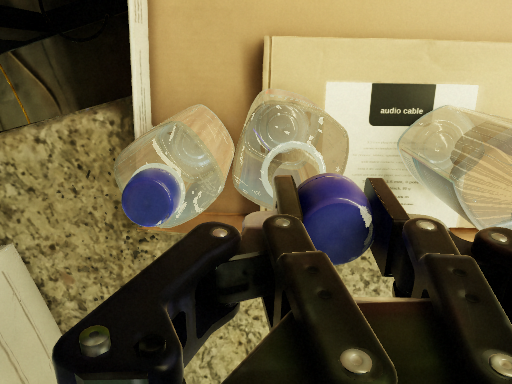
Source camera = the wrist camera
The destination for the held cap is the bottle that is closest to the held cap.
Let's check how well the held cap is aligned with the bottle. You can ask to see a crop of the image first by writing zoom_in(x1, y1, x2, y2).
zoom_in(220, 90, 360, 230)
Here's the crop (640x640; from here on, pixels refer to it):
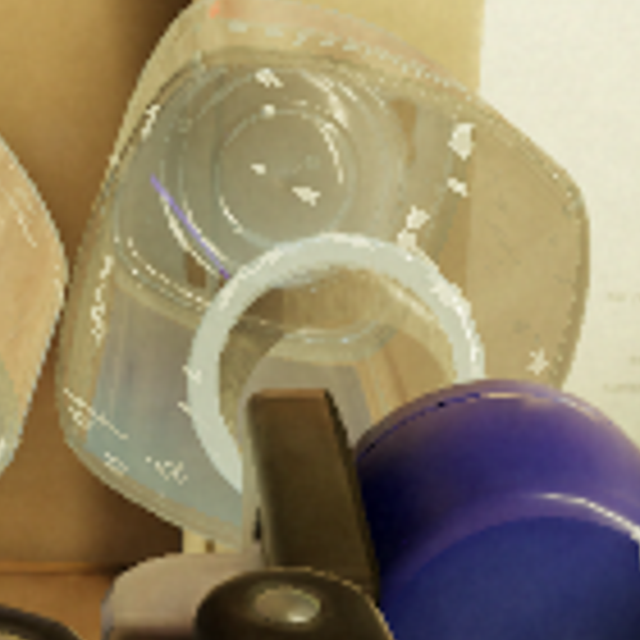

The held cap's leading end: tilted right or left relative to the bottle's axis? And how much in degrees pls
0°

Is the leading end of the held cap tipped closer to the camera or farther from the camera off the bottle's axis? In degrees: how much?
Closer, 9°

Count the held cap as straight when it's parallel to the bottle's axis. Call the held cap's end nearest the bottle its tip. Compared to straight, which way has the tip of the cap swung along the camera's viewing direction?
Toward the camera

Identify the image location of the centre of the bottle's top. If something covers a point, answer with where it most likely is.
(347, 427)

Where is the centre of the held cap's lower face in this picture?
(483, 531)

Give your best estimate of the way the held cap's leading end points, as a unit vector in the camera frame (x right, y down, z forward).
[-0.03, -0.42, 0.91]

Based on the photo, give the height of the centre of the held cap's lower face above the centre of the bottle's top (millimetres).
34 mm

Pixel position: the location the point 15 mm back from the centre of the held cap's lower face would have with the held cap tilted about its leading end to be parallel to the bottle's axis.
(509, 592)

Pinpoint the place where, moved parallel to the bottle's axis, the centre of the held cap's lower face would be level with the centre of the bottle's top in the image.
(438, 425)
